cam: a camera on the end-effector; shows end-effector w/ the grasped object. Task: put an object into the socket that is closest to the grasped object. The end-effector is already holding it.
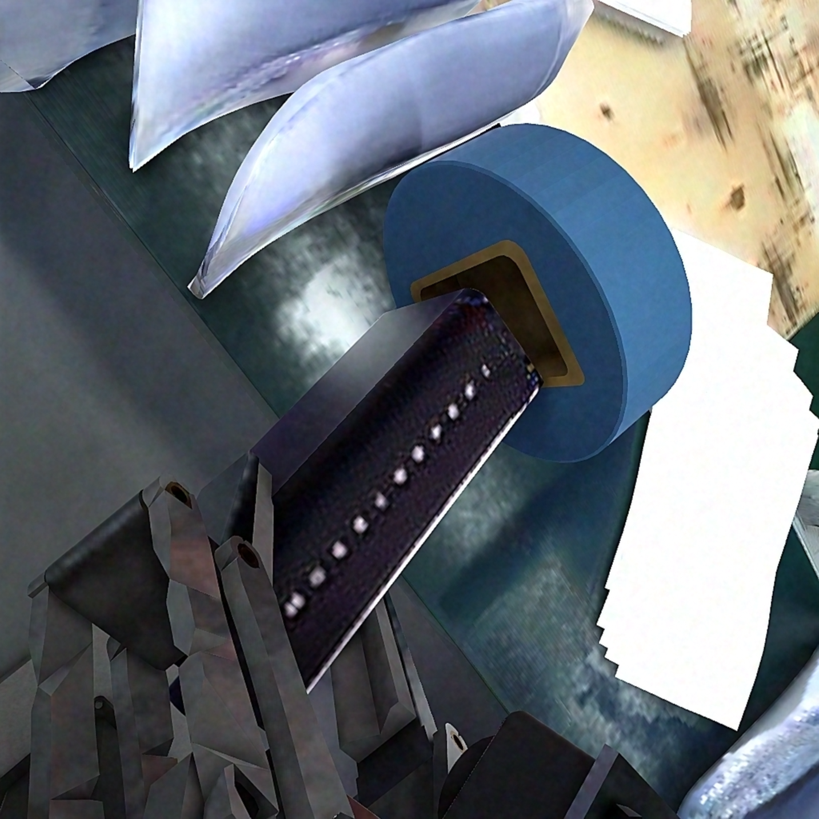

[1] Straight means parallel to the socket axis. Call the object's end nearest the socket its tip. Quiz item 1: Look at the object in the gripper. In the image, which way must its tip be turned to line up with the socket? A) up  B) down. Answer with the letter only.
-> B
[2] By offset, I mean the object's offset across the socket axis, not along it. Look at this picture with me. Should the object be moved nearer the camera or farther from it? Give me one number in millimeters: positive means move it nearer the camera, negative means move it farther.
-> +10.1 mm
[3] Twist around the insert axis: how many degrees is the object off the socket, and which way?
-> 4°, clockwise
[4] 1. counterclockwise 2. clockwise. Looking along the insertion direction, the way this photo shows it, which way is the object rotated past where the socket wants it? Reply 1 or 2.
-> 2
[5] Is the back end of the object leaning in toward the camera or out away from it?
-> toward
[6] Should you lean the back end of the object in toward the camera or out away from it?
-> away
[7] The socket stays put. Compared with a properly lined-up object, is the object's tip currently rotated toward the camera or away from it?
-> The tip is rotated 2° away from the camera.
